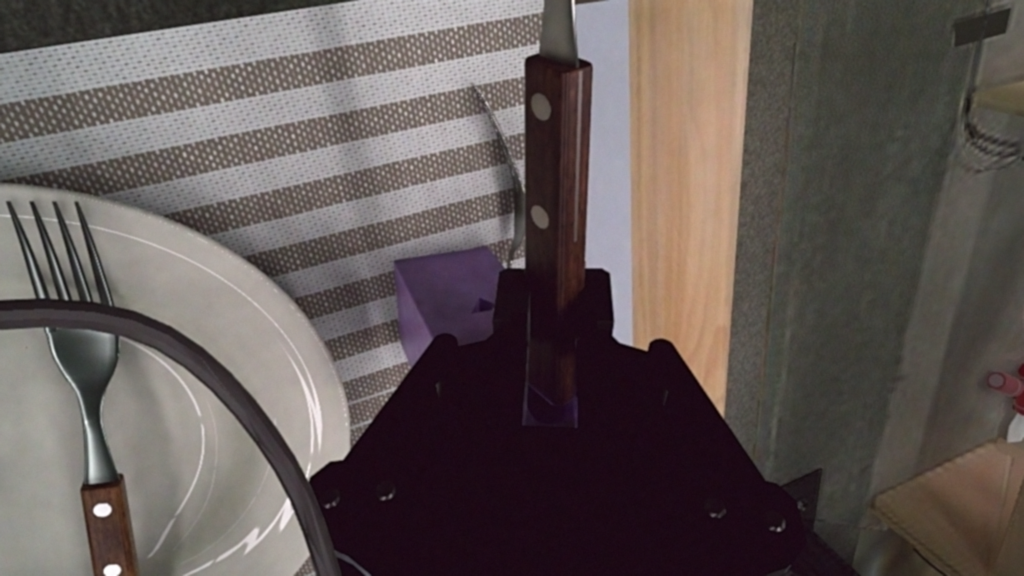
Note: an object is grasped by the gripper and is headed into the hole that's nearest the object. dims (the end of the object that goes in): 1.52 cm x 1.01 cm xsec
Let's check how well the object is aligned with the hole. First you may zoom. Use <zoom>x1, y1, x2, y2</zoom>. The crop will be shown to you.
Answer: <zoom>360, 210, 640, 490</zoom>
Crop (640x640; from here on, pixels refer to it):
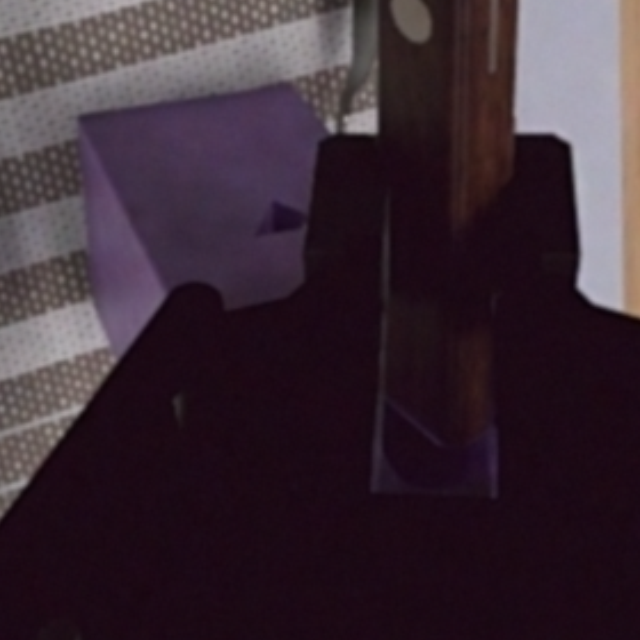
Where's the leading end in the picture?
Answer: [438, 414]
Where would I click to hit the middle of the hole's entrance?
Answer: [435, 435]
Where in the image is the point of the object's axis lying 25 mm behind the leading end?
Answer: [442, 260]
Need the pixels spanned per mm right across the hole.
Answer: 8.0
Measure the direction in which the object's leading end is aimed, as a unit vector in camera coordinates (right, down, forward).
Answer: [0.02, 0.80, 0.60]
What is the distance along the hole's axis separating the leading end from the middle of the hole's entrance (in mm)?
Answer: 3 mm
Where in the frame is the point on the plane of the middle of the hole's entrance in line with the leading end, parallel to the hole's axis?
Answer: [438, 437]
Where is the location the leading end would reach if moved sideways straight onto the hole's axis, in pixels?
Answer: [436, 413]
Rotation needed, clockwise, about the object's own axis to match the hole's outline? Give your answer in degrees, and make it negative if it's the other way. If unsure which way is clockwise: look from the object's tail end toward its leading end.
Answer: 19
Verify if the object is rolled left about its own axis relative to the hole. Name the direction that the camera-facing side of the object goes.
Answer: no
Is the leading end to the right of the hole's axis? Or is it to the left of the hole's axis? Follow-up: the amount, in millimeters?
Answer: 0 mm
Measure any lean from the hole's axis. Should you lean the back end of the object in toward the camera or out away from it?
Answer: away
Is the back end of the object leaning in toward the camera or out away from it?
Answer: toward
